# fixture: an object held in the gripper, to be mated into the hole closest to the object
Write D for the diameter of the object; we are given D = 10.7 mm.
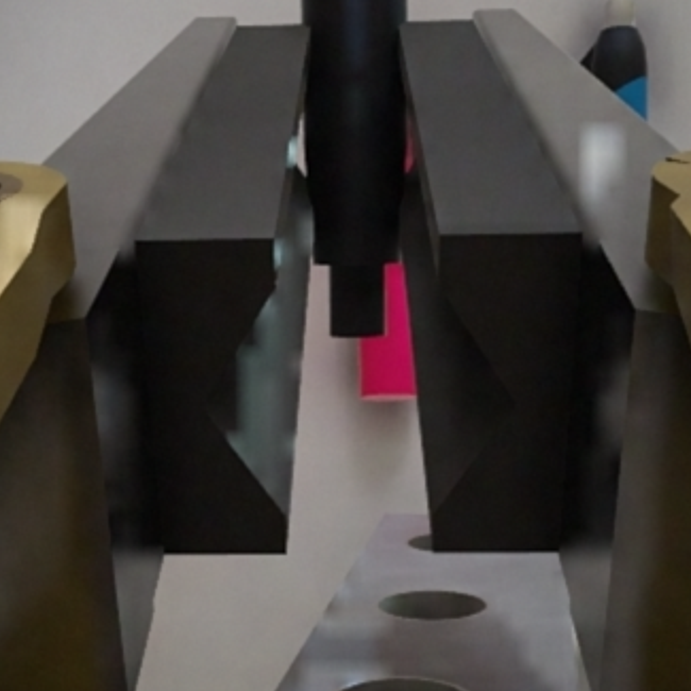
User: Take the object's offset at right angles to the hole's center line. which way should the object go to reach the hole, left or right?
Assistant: right
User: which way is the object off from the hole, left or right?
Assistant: left
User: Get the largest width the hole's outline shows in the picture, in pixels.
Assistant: 109 px
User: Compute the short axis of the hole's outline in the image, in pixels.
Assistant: 30 px
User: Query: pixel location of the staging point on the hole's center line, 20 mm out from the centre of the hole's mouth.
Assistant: [428, 429]
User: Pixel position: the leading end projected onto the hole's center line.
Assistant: [427, 330]
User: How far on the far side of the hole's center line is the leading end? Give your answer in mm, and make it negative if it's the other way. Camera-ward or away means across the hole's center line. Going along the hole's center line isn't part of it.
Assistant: -7
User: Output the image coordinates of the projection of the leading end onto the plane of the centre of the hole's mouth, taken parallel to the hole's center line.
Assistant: [364, 622]
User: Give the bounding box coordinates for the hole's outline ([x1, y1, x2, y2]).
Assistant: [377, 590, 486, 620]
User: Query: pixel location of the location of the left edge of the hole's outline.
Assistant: [377, 605]
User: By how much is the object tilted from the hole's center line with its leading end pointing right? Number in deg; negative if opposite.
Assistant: -1
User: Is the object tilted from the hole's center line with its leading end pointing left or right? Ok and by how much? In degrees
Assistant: left, 1°
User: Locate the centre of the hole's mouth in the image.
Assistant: [432, 604]
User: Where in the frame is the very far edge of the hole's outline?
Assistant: [430, 590]
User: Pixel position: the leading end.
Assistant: [357, 335]
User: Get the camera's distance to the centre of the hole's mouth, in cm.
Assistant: 14.4 cm
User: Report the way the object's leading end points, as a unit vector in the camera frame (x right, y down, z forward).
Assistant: [0.02, 0.99, 0.15]
